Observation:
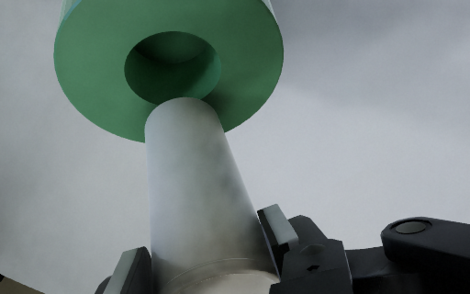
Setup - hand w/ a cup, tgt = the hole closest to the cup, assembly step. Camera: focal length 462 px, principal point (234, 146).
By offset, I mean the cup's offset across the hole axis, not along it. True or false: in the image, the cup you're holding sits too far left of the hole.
False

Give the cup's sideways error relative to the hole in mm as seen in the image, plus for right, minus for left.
+1.4 mm

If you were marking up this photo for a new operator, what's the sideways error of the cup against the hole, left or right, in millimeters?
Right, 1.4 mm

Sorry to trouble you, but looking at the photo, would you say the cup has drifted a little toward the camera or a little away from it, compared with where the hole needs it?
away

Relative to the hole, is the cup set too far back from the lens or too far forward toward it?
Too far back from the lens, 22.6 mm.

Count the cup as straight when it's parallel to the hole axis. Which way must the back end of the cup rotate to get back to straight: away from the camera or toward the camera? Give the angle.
Away from the camera, 8°

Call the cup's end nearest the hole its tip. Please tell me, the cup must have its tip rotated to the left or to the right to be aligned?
To the right.

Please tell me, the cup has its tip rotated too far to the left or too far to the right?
Too far to the left.
